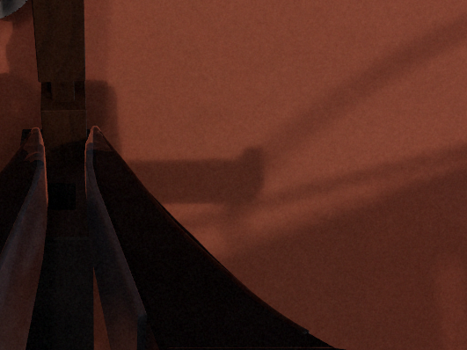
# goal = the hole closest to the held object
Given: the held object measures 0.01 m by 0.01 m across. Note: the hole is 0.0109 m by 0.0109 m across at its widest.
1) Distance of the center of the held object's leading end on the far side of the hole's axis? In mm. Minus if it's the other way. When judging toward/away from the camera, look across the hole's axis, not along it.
-9

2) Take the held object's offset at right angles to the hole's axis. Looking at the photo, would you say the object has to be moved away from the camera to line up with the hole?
Yes
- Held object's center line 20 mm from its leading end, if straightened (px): (64, 74)

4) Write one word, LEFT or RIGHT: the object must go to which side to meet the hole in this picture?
LEFT

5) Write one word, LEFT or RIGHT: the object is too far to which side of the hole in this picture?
RIGHT
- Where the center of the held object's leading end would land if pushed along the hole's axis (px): (67, 219)

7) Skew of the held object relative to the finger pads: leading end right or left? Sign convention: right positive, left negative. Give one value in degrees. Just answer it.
0
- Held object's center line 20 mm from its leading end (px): (63, 92)
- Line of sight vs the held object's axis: 37 degrees

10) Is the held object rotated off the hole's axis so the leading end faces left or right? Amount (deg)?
1 degree right
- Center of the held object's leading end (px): (65, 147)

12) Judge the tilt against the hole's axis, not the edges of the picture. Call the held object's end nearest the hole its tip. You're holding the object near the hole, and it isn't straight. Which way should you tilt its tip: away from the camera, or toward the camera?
toward

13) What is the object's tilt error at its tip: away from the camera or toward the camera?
The tip is off by 18° away from the camera.
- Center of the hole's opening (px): (55, 196)
